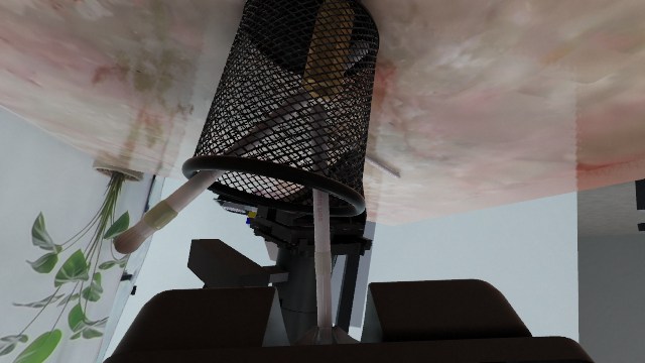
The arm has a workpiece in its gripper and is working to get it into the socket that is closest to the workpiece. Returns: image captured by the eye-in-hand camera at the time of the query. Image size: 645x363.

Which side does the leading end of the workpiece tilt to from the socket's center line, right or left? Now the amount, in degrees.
14° left

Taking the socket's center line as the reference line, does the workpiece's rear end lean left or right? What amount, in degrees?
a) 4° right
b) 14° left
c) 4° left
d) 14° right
d

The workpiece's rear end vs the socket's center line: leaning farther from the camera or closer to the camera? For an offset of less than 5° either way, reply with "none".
farther

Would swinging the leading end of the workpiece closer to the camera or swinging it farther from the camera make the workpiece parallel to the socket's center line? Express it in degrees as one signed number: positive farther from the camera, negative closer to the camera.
14
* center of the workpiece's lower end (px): (317, 105)
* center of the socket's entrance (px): (320, 90)
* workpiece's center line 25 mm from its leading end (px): (319, 159)
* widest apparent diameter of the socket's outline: 18 px
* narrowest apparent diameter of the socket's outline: 9 px
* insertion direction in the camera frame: [0.18, -0.95, 0.24]
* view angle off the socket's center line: 60°
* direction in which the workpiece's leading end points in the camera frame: [-0.03, -1.00, -0.02]
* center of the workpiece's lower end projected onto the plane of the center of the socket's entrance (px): (320, 92)
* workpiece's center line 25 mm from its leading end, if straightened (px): (307, 155)
